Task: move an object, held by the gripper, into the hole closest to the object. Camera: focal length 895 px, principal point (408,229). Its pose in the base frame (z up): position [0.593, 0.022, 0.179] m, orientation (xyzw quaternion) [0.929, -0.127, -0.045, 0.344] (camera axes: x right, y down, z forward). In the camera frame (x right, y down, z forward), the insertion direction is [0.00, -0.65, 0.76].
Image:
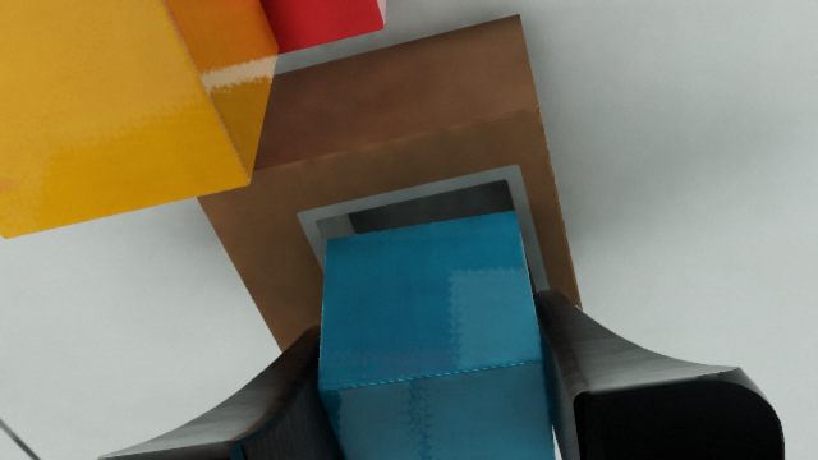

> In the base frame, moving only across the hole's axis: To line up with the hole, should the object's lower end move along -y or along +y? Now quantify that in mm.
+y, 3.5 mm

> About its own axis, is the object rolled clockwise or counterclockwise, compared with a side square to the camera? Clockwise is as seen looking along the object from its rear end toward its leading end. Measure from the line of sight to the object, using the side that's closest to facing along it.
Counterclockwise

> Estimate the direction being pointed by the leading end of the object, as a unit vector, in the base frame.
[-0.02, 0.02, -1.00]

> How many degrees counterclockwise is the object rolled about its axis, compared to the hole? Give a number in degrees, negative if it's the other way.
-5

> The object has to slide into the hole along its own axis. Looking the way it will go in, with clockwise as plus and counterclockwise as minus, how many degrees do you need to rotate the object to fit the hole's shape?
-5°

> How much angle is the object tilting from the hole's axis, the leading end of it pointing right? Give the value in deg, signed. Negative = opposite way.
-1

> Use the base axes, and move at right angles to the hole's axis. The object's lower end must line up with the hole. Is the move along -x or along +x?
+x

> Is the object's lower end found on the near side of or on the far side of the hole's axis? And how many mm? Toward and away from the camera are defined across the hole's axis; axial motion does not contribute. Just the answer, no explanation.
Far side, 3.5 mm

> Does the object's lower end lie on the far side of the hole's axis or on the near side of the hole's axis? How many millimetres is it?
Far side, 3.5 mm

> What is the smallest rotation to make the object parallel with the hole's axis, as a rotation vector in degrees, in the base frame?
[-1, -1, 0]

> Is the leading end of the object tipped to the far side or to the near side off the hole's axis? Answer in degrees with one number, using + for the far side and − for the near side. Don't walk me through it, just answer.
-1

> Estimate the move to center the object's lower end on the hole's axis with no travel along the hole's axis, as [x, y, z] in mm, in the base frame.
[0.7, 3.5, 0.0]
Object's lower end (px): (435,290)
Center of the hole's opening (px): (433,270)
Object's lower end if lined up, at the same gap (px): (433,278)
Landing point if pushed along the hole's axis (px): (434,281)
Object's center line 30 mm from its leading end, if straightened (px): (439,399)
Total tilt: 2°
